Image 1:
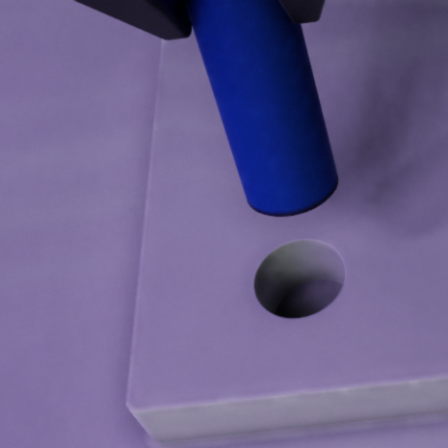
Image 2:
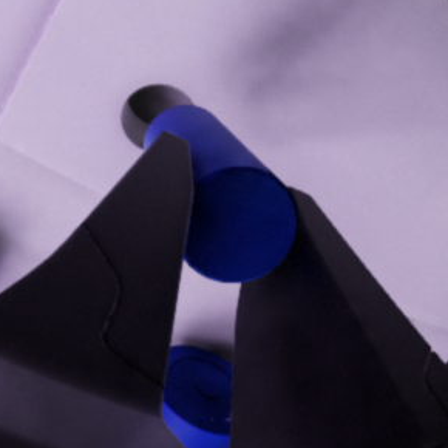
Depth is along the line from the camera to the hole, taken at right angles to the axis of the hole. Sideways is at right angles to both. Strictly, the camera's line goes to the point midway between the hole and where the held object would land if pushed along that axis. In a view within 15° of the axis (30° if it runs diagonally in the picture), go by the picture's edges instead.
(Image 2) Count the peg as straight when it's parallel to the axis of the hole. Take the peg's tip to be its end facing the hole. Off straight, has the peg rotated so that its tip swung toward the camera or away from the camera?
Away from the camera
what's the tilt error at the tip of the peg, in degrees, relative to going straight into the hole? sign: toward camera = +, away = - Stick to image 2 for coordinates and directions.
-15°
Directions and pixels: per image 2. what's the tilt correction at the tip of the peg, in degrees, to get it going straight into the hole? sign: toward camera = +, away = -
+15°
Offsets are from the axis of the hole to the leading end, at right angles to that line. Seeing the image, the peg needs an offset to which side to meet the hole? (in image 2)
The left
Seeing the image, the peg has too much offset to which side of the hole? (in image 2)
The right
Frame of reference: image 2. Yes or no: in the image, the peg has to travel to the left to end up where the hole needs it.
Yes
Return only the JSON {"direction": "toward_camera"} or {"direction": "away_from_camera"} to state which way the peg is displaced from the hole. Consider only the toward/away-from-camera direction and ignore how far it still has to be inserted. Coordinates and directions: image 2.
{"direction": "toward_camera"}
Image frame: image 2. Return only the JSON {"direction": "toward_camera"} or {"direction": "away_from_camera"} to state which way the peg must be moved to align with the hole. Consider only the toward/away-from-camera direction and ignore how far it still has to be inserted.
{"direction": "away_from_camera"}
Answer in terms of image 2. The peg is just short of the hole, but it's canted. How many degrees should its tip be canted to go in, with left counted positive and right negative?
-7°
